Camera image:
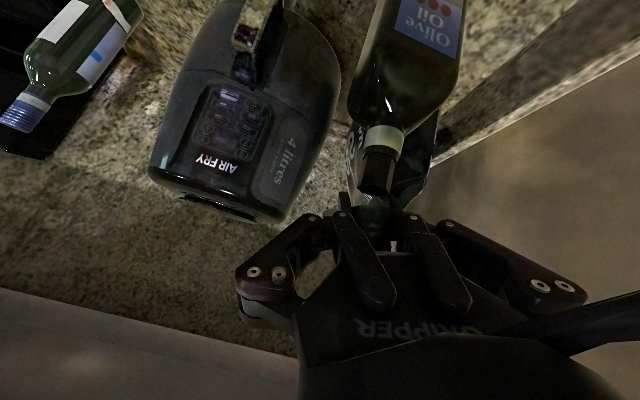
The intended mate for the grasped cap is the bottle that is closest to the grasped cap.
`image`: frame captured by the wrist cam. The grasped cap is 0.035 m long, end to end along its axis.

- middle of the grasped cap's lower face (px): (367,210)
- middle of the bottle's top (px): (372,190)
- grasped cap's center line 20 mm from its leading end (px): (368,237)
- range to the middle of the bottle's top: 16.6 cm
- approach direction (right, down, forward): [0.27, -0.92, 0.27]
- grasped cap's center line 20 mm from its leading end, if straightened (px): (361,236)
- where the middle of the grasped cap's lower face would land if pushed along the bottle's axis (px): (372,188)
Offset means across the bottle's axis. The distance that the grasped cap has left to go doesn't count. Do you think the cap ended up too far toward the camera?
Yes
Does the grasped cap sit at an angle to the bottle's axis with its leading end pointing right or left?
left
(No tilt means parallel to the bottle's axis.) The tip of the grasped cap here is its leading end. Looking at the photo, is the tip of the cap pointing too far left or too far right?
It's pointing too far left.
